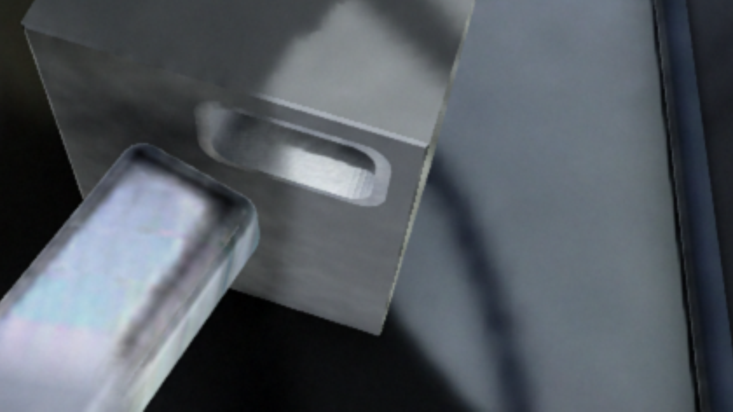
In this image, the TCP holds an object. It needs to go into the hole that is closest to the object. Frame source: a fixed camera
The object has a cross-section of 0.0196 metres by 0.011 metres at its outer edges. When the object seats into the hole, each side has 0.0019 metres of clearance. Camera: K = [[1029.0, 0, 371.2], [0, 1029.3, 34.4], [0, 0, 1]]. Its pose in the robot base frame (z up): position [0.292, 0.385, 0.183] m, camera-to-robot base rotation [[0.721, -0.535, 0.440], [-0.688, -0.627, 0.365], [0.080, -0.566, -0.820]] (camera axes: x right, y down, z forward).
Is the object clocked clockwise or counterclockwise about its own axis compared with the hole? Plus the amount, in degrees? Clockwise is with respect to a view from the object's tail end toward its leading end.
3° counterclockwise
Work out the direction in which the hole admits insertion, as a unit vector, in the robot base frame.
[0.87, 0.50, 0.00]
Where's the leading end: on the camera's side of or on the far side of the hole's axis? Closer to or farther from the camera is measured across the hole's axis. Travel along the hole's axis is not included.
camera's side
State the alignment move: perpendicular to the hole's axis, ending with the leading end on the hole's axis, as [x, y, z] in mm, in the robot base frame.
[4.3, -7.4, -4.5]
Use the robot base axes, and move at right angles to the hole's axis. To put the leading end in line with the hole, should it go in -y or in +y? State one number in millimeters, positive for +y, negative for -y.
-7
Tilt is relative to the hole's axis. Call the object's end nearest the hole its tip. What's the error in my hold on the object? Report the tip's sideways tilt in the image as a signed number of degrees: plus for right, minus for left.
13°
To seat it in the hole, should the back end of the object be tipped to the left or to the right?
right
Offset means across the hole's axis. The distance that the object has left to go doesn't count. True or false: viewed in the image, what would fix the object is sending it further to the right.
True
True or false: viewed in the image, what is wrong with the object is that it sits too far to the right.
False
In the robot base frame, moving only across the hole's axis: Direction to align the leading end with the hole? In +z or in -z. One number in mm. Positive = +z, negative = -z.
-4
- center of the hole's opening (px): x=291, y=155
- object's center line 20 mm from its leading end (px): x=103, y=314
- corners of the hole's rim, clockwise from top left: x=207, y=103, x=378, y=154, x=369, y=204, x=212, y=156
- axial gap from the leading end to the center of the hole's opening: 10 mm
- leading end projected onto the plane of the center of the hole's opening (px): x=230, y=120
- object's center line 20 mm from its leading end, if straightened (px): x=138, y=330
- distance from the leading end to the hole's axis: 10 mm
